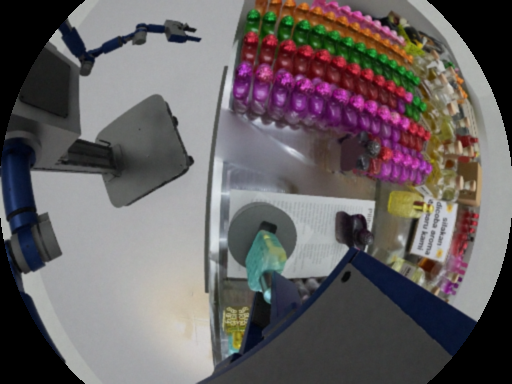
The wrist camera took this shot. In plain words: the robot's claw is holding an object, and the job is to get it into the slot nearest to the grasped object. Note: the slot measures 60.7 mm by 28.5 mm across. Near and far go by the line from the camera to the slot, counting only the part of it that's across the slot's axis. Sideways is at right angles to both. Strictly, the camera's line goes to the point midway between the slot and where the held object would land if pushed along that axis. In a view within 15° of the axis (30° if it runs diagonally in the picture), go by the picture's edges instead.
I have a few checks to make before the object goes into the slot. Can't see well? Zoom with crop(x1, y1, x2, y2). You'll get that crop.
crop(200, 180, 300, 280)
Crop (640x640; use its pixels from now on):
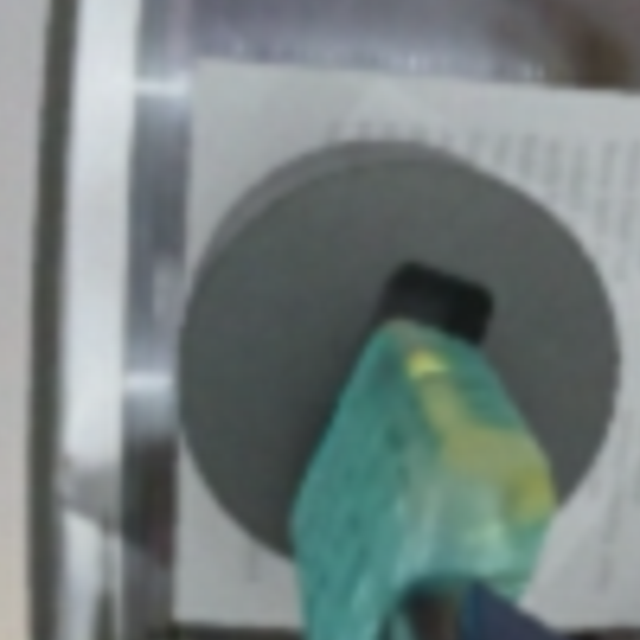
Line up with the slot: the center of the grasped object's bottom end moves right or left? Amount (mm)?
Right, 9 mm
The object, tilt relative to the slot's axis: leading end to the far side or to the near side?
Near side
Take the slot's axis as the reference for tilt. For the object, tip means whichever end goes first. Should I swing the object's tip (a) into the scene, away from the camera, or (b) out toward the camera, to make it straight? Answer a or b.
a
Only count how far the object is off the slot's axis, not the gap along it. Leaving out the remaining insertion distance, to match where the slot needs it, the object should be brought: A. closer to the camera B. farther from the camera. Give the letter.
A
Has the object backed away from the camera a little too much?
Yes
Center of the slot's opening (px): (403, 385)
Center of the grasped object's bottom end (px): (384, 441)
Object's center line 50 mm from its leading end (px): (419, 551)
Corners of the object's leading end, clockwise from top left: (381, 309), (490, 349), (386, 560), (281, 528)
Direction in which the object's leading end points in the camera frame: [-0.11, -0.12, 0.99]
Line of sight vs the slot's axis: 19.7°
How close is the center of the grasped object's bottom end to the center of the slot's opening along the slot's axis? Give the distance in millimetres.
Hard to tell from this far: roughly 5 to 34 mm. A closer look would help.
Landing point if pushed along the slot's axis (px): (374, 411)
